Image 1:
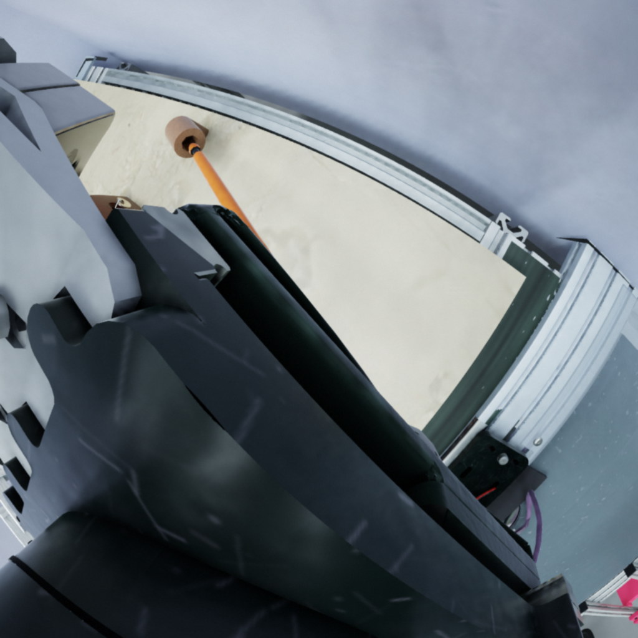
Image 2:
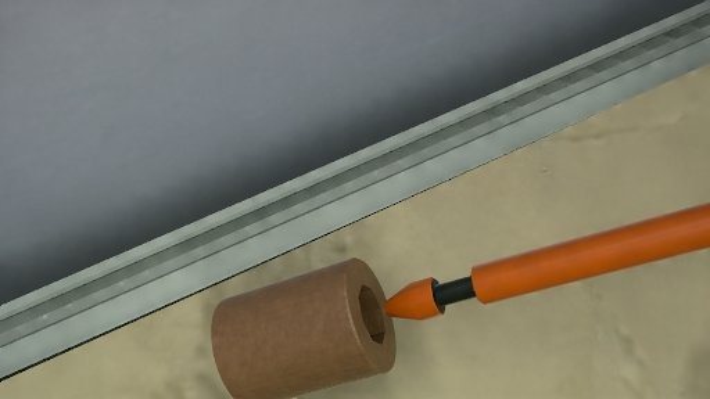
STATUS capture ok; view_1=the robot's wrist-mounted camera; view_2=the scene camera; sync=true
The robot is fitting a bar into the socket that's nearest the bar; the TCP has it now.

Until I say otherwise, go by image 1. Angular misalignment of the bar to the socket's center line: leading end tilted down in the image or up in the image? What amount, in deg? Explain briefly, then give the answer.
Leading end at (191, 144)
50 mm back along its center line: (207, 170)
If it were straight, that would be at (210, 168)
The difference has a component of 0.0 px down in the image
At about 1.07 px/mm, that's 0.0 / 1.07 = 0.0 mm
Its tail end leans asin(0.0 / 50) = 0° that way
=> 0°
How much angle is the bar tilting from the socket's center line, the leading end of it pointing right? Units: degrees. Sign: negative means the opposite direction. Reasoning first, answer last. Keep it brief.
Leading end at (191, 144)
50 mm back along its center line: (207, 170)
If it were straight, that would be at (210, 168)
The difference has a component of 2.9 px left
At about 1.31 px/mm, that's 2.9 / 1.31 = 2.2 mm
Its tail end leans asin(2.2 / 50) = 3° that way, so its leading end points right
=> 3
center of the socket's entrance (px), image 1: (190, 143)
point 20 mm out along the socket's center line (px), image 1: (196, 152)
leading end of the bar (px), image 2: (386, 309)
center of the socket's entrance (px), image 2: (372, 314)
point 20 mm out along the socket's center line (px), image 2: (446, 292)
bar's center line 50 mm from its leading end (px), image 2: (584, 257)
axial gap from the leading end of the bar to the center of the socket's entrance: 3.9 mm
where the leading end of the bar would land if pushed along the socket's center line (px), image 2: (372, 313)
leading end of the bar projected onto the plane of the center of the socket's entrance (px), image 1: (190, 143)
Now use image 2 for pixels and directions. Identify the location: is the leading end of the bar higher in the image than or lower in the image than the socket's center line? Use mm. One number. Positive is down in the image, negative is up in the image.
-0.2
